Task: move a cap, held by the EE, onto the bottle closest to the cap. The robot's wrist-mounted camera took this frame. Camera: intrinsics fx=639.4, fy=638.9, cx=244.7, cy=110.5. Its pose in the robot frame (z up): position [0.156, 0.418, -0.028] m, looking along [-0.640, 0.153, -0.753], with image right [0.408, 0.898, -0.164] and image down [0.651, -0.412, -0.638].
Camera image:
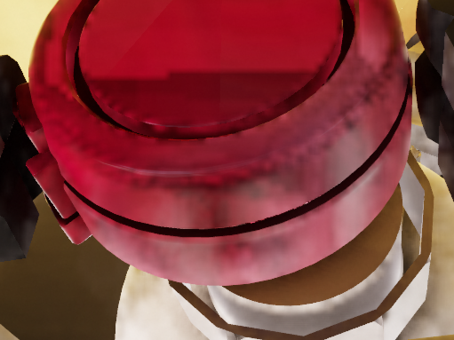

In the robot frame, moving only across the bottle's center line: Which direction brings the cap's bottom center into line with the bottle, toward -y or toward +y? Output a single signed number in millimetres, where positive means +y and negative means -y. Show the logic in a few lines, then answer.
Move to the right ≈ 6.0 mm, along [0.23, 0.97, 0.00]
Move further from the camera ≈ -3.4 mm, along [-0.97, 0.23, 0.00]
y: 6.0 × 0.97 + -3.4 × 0.23 = 5.0 mm
Final answer: 5.0
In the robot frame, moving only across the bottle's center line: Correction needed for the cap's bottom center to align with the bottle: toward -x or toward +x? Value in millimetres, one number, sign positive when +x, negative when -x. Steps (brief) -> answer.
Move to the right ≈ 6.0 mm, along [0.23, 0.97, 0.00]
Move further from the camera ≈ -3.4 mm, along [-0.97, 0.23, 0.00]
x: 6.0 × 0.23 + -3.4 × -0.97 = 4.7 mm
Final answer: 4.7
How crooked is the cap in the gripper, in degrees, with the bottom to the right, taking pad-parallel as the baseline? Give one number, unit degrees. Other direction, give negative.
1
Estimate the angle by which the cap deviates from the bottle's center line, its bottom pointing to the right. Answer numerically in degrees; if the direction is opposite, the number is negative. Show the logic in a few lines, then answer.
Bottom at (226, 129)
10 mm back along its center line: (211, 77)
If it were straight, that would be at (210, 77)
The difference has a component of 1.6 px to the right
At about 8.61 px/mm, that's 1.6 / 8.61 = 0.2 mm
Its top leans asin(0.2 / 10) = 1° that way, so its bottom points to the left
Final answer: -1
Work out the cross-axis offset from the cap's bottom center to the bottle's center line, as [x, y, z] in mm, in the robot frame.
[4.7, 5.0, 0.0]
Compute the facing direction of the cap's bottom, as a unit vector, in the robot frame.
[-0.01, -0.02, -1.00]
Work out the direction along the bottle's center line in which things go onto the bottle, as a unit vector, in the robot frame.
[0.00, 0.00, -1.00]
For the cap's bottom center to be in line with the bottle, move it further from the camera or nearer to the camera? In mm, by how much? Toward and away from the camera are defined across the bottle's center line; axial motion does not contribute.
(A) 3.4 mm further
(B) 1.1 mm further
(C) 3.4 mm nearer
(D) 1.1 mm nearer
C
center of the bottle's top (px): (290, 200)
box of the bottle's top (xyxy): [183, 115, 402, 305]
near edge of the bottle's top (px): (319, 303)
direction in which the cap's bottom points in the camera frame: [0.15, 0.64, 0.76]
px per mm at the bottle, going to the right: 7.0
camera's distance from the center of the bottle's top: 9.2 cm
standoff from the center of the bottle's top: 14.7 mm
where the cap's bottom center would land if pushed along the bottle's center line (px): (245, 192)
